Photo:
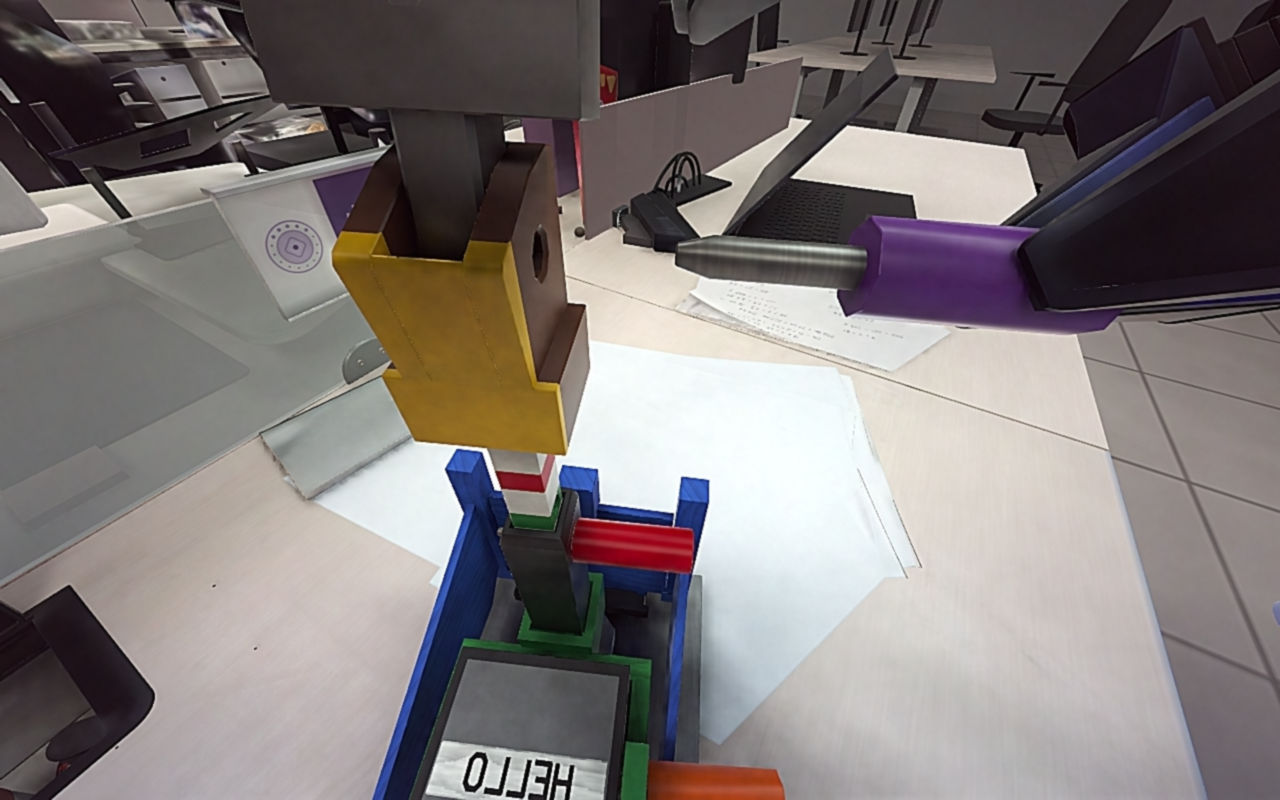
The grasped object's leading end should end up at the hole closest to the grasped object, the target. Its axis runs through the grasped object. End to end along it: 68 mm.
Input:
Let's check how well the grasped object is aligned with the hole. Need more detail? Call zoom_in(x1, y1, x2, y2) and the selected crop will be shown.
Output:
zoom_in(390, 0, 880, 490)
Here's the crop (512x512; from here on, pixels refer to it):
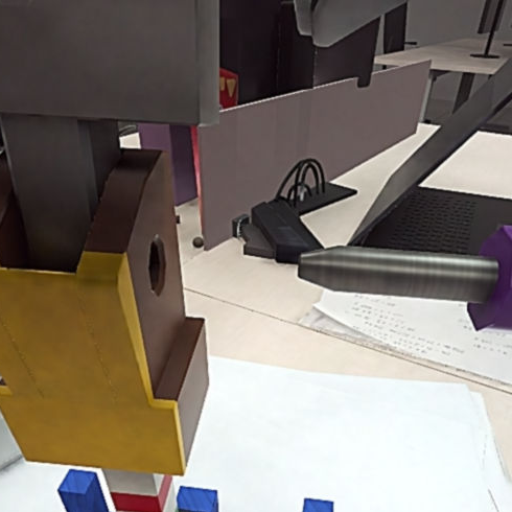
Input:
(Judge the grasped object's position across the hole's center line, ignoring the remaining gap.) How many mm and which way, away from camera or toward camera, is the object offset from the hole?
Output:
0.9 mm away from the camera.
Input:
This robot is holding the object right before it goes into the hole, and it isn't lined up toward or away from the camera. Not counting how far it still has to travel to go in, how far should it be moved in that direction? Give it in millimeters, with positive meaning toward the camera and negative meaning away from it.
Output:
+0.9 mm
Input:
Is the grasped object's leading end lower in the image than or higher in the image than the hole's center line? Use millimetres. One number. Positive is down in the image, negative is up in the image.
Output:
-1.7
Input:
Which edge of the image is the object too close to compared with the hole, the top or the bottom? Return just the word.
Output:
top
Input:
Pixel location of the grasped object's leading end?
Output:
[298, 265]
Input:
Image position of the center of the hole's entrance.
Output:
[157, 266]
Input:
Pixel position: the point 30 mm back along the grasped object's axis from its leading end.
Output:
[487, 280]
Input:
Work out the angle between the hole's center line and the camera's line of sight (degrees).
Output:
74°
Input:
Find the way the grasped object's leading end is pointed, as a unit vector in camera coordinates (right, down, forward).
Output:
[-1.00, -0.09, 0.02]
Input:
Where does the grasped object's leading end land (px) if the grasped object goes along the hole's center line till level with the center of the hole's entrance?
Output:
[158, 255]
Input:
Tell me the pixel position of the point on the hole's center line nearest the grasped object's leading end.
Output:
[297, 276]
